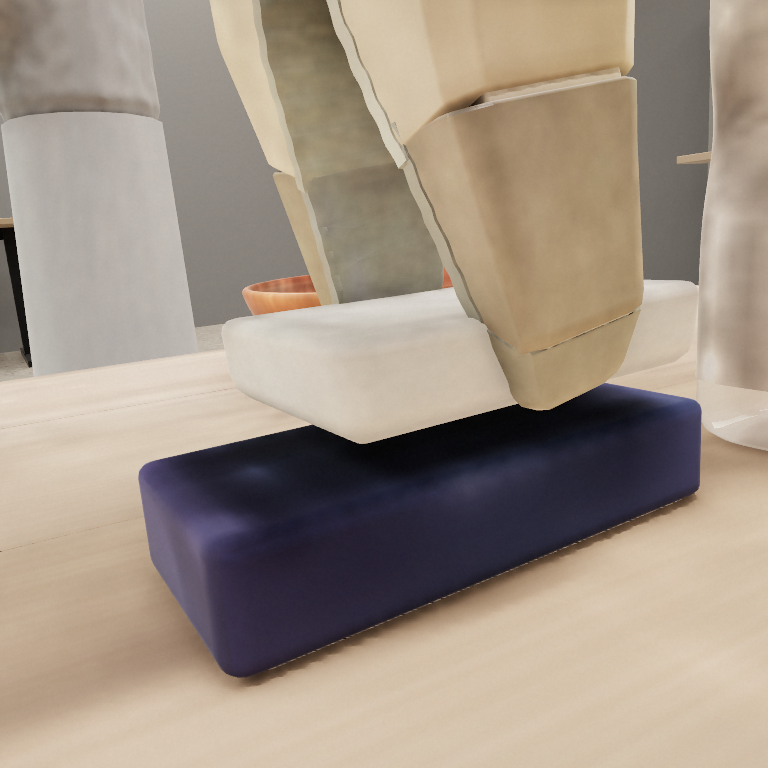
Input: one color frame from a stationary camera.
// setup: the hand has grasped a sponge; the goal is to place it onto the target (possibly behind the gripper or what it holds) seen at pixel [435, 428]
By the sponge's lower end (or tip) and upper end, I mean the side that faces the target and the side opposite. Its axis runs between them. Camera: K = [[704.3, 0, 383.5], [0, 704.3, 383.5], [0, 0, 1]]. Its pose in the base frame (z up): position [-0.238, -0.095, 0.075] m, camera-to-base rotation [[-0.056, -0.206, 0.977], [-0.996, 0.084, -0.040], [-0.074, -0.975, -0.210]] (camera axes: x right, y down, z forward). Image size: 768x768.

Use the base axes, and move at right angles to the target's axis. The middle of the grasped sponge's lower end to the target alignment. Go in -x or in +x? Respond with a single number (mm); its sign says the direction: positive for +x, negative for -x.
+2.2

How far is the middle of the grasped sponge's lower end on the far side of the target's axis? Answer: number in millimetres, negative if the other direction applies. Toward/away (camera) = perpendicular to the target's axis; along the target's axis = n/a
-1.2

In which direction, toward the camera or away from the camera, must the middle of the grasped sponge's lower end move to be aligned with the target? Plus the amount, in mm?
away, 1.2 mm

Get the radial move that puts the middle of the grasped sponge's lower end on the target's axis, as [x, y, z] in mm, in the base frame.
[2.2, 7.2, 0.0]

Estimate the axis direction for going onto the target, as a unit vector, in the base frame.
[0.00, 0.00, -1.00]

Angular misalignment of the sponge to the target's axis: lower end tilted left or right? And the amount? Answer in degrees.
0°

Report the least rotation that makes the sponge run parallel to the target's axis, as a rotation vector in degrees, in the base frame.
[0, 0, 0]

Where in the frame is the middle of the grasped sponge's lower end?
(463, 383)

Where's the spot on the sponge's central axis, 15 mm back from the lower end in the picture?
(459, 321)

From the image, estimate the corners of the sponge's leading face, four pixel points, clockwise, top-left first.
(244, 400), (521, 343), (683, 365), (360, 451)

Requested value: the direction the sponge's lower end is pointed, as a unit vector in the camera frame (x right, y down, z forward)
[0.08, 0.97, 0.21]

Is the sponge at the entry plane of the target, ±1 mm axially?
no

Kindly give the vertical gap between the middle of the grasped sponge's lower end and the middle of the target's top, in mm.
11.3 mm

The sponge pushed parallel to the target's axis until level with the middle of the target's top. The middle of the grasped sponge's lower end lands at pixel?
(465, 428)

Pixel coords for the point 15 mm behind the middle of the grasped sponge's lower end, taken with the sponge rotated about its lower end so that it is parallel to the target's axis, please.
(459, 321)
